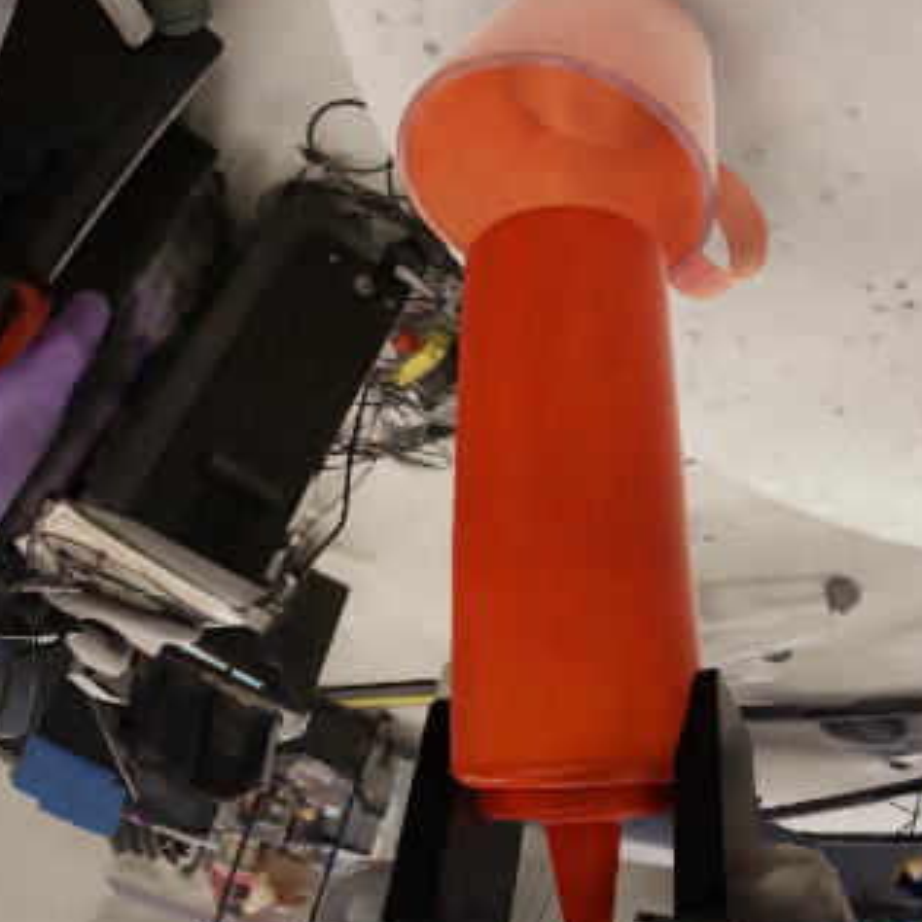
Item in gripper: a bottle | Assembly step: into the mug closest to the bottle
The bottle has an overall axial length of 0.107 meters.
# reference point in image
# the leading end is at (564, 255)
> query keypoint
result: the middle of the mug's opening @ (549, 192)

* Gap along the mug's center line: 9 mm

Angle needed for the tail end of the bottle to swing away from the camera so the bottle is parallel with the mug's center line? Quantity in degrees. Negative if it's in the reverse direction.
-3.3

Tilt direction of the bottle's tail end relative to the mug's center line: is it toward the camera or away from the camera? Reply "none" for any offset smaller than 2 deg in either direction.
Away
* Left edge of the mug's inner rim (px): (406, 140)
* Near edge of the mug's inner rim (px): (589, 78)
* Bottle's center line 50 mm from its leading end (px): (571, 544)
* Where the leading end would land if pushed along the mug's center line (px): (577, 218)
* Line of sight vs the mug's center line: 46.5 deg
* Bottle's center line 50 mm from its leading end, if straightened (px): (476, 519)

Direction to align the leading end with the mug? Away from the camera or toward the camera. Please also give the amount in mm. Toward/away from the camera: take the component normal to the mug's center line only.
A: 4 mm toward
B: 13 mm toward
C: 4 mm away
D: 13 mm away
A

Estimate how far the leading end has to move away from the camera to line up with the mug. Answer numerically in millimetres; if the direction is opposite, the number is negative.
-4
